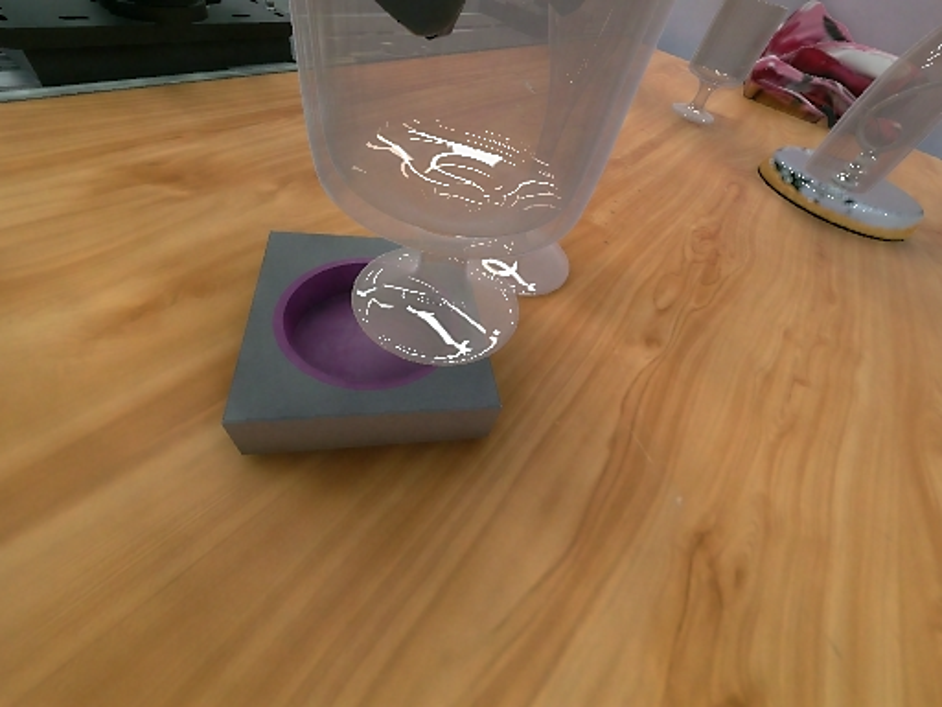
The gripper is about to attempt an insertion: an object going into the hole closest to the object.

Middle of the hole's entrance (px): [372, 314]
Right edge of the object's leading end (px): [515, 309]
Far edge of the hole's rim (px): [379, 263]
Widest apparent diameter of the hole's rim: 169 px
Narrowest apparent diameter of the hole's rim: 119 px
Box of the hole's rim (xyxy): [283, 262, 451, 382]
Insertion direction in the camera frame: [-0.19, 0.62, 0.76]
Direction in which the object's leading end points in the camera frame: [-0.17, 0.63, 0.76]
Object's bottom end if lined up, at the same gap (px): [371, 284]
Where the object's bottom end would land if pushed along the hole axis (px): [432, 332]
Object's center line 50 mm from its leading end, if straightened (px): [461, 157]
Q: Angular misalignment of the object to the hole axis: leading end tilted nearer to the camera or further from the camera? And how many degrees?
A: Nearer, 1 degree
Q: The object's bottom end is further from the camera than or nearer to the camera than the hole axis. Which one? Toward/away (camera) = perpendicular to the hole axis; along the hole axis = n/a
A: Nearer
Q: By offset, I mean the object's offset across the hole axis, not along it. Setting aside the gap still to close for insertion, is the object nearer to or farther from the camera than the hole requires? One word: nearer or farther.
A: nearer
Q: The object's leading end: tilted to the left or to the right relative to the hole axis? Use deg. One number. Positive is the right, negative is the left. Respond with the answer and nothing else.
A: 1
